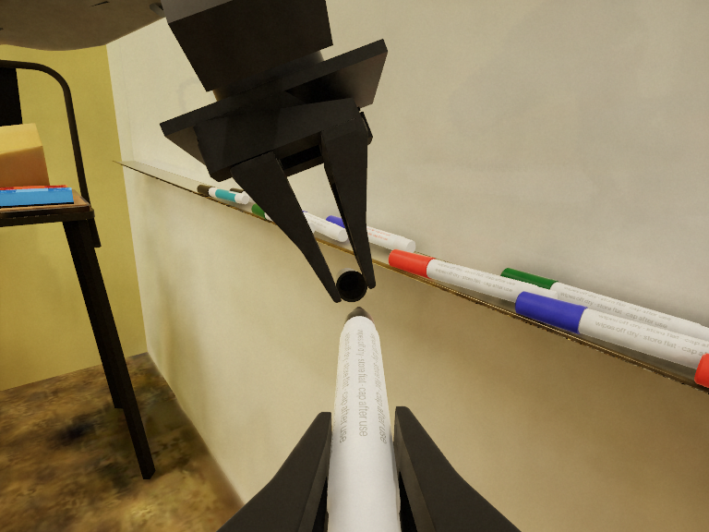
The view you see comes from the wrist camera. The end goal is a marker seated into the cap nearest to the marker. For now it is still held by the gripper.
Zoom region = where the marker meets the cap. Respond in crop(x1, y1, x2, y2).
crop(290, 250, 390, 350)
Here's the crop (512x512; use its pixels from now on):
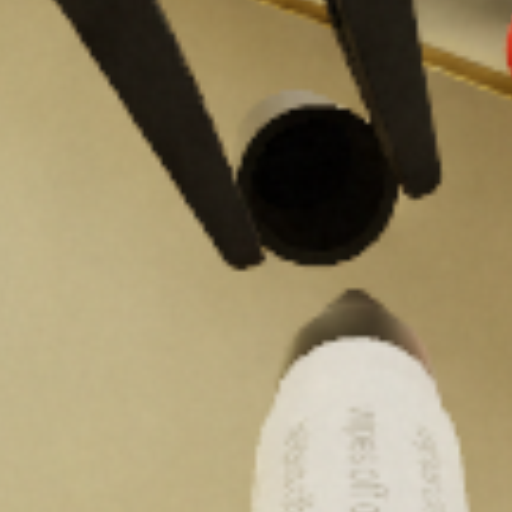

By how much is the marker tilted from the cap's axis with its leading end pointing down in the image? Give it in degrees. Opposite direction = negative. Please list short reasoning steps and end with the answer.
Leading end at [354, 300]
30 mm back along its center line: [357, 433]
If it were straight, that would be at [387, 360]
The difference has a component of 73.3 px down in the image
At about 12.45 px/mm, that's 73.3 / 12.45 = 5.9 mm
Its back end leans asin(5.9 / 30) = 11° that way, so its leading end points up in the image
Final answer: -11

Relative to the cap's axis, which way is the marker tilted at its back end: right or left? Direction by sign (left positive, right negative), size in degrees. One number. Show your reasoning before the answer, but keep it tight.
Leading end at [354, 300]
30 mm back along its center line: [357, 433]
If it were straight, that would be at [387, 360]
The difference has a component of 29.4 px left
At about 12.53 px/mm, that's 29.4 / 12.53 = 2.3 mm
Its back end leans asin(2.3 / 30) = 4° that way, so its leading end points right
Final answer: 4

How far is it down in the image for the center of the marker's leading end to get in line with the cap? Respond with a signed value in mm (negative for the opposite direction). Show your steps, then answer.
Leading end at [354, 300], cap at [317, 185]
Gap along the axis ≈ 35.2 mm
Pushed straight in, it lands at [325, 248]
Its miss has a component of 63.0 px down in the image
Scale that way ≈ 9.15 px/mm
Offset = 63.0 / 9.15 = 6.9 mm
Final answer: -6.9
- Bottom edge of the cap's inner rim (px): [317, 252]
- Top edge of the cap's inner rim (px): [317, 119]
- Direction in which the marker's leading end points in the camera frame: [0.00, -0.26, 0.97]
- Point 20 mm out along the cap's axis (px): [331, 207]
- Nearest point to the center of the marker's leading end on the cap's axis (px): [344, 226]
